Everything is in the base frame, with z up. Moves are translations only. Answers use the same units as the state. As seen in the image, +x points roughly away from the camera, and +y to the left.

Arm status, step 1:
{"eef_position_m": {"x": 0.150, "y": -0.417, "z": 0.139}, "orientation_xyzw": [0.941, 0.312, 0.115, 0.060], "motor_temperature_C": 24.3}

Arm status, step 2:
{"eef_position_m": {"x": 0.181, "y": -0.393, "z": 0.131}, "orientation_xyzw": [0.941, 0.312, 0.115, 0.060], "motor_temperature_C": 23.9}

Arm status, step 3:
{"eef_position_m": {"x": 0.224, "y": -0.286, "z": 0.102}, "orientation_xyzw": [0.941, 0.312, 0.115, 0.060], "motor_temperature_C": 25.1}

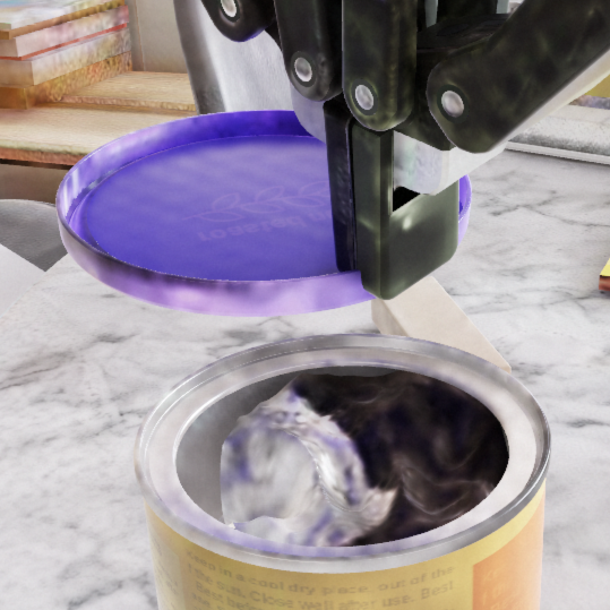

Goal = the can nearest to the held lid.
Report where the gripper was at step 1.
{"x": 0.150, "y": -0.417, "z": 0.139}

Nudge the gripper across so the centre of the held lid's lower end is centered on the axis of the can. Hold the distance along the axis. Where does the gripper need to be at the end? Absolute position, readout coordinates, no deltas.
{"x": 0.198, "y": -0.298, "z": 0.102}

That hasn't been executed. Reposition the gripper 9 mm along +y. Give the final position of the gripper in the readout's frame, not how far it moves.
{"x": 0.224, "y": -0.277, "z": 0.102}
